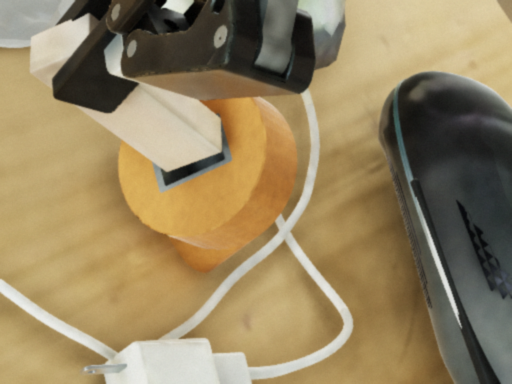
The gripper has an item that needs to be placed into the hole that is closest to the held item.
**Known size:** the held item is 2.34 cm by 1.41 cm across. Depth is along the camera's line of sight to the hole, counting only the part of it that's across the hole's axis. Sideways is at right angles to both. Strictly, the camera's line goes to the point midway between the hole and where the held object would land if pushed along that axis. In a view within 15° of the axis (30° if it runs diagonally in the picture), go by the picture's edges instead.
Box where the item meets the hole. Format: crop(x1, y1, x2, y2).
crop(0, 0, 300, 300)
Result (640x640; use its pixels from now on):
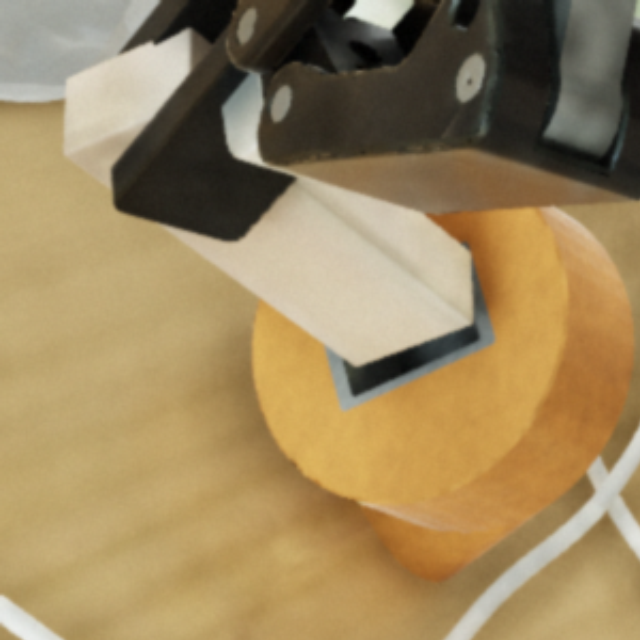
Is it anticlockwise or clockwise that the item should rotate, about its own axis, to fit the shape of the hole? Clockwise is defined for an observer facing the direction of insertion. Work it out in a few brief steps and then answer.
Across its leading end, its midline runs from [355, 332] to [473, 288]
Matched to the hole, that would run from [355, 339] to [473, 281]
So it's rolled about 7° clockwise
Final answer: Anticlockwise
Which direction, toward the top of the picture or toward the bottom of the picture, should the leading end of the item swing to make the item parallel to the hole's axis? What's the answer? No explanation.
Up
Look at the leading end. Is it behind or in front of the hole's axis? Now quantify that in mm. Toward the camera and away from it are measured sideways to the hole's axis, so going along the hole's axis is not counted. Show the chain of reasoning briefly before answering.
Leading end at [413, 310], hole at [404, 326]
Gap along the axis ≈ 5.8 mm
Pushed straight in, it lands at [430, 319]
Its miss has a component of 19.9 px toward the viewer
Scale that way ≈ 5.12 px/mm
Offset = 19.9 / 5.12 = 3.9 mm
Final answer: In front, 3.9 mm
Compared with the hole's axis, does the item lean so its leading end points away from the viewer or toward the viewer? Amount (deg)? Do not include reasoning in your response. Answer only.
Toward, 12°
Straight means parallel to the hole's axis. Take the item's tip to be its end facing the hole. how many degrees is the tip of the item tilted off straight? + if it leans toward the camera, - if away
+12°
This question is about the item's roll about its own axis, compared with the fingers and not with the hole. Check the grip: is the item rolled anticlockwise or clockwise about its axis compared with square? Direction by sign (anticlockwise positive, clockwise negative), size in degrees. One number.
-6
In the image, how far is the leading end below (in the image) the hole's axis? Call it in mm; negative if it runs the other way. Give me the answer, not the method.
-3.0
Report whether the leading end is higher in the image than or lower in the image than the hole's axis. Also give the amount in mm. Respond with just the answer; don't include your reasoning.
Higher, 3.0 mm
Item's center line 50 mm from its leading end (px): [229, 168]
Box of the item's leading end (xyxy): [354, 251, 475, 369]
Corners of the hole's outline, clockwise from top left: [330, 314], [456, 254], [480, 339], [352, 398]
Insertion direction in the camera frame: [0.44, 0.21, 0.87]
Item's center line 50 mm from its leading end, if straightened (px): [254, 230]
